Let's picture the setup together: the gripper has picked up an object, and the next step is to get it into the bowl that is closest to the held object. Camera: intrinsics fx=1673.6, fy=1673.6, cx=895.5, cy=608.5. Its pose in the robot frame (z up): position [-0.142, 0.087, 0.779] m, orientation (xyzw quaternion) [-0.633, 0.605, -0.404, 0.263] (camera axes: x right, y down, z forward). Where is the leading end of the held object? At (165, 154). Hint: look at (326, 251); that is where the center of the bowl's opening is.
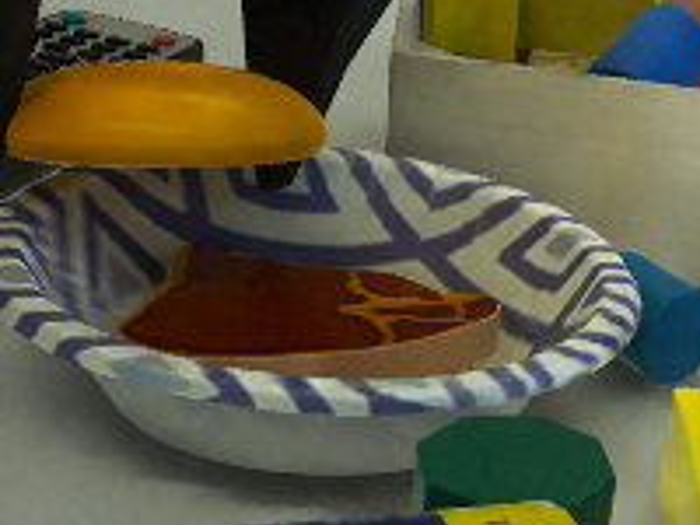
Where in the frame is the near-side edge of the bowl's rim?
(339, 380)
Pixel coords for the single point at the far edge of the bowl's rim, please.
(315, 152)
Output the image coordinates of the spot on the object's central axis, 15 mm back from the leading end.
(158, 89)
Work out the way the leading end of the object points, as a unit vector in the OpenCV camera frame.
[-0.04, 0.94, 0.35]
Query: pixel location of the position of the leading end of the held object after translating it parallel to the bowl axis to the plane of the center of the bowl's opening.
(167, 202)
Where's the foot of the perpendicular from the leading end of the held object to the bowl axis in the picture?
(326, 203)
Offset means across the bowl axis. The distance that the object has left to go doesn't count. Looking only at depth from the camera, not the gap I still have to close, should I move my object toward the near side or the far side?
Toward the near side.
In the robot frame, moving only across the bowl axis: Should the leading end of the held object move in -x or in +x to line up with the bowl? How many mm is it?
14.5 mm -x
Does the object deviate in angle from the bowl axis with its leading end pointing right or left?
right
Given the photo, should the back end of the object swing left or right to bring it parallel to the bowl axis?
right
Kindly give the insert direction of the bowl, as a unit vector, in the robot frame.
[0.00, 0.00, -1.00]
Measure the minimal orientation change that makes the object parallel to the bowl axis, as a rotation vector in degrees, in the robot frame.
[8, -13, 0]
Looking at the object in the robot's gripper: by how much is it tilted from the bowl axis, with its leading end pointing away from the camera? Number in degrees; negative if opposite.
-15
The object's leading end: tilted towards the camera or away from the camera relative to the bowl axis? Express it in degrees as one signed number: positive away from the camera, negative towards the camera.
-15
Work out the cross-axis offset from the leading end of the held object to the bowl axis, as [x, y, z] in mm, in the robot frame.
[-14.5, -40.7, 0.0]
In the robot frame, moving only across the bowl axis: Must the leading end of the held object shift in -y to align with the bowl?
yes
